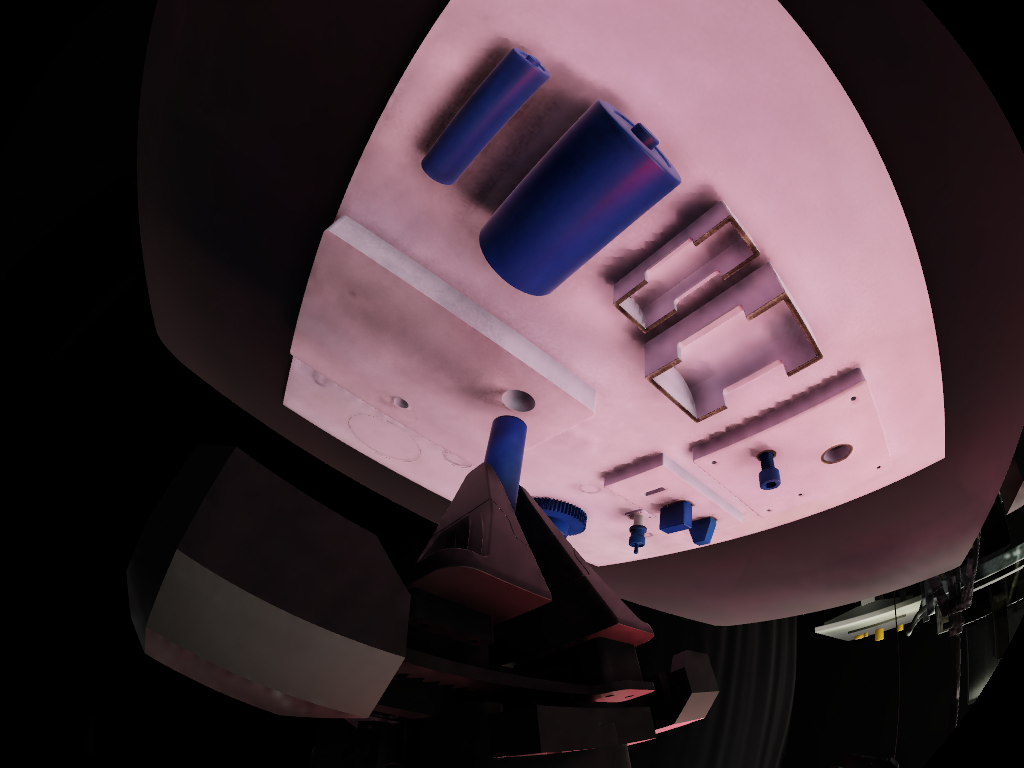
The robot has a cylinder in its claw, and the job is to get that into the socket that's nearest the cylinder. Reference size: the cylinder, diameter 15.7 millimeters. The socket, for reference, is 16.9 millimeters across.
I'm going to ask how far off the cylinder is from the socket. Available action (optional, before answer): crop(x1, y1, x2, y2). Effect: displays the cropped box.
crop(450, 330, 620, 500)
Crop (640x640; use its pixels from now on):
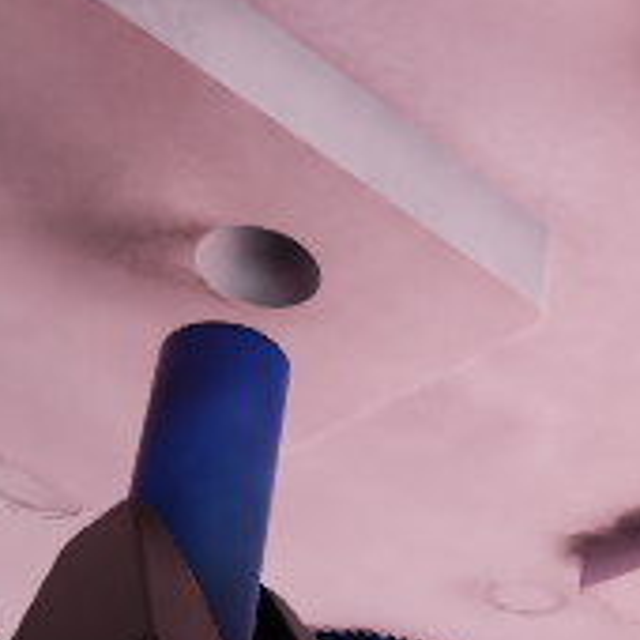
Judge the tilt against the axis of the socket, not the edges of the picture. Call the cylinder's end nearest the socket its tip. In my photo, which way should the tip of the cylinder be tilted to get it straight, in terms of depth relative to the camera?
Toward the camera
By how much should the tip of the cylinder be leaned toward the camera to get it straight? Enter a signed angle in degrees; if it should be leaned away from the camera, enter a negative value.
5°
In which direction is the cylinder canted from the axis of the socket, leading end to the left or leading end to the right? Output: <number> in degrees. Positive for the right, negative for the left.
-5
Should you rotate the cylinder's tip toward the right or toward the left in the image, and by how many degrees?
Toward the right, 5°
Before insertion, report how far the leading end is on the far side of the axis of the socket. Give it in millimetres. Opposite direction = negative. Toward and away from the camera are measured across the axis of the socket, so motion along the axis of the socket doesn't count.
-9.7
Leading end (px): (224, 361)
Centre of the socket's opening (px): (257, 268)
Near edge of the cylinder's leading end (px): (235, 320)
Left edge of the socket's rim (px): (195, 250)
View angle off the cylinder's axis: 52°
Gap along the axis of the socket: 21.8 mm
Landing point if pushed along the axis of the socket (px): (264, 222)
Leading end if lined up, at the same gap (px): (219, 404)
